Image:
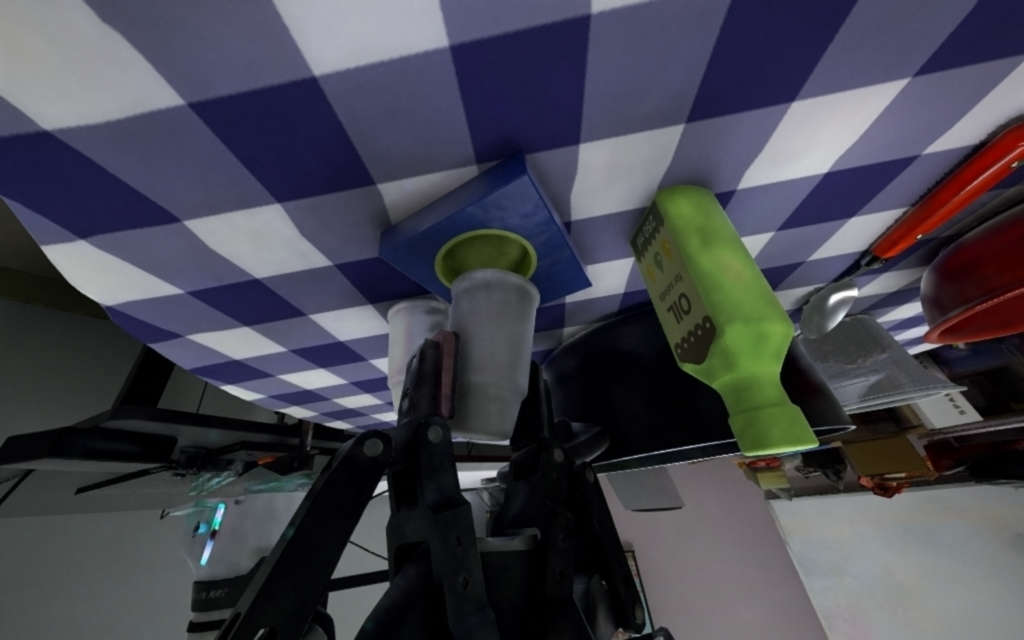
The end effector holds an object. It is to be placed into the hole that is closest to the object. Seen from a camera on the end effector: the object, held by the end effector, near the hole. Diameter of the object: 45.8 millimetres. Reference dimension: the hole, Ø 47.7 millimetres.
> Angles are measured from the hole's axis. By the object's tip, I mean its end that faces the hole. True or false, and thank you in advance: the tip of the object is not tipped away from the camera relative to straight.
True
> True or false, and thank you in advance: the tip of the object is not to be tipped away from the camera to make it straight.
False
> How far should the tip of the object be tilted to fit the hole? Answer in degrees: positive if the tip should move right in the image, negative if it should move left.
-12°
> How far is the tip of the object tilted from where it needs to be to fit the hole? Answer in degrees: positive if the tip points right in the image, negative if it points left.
+12°
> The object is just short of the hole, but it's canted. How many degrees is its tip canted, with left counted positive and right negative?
-12°
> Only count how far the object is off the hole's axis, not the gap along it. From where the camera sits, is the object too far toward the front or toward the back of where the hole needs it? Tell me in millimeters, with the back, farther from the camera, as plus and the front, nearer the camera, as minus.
+5.6 mm
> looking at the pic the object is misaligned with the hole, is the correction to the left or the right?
to the left
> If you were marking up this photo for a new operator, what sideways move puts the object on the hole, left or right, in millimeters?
Left, 3.0 mm
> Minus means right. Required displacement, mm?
3.0 mm
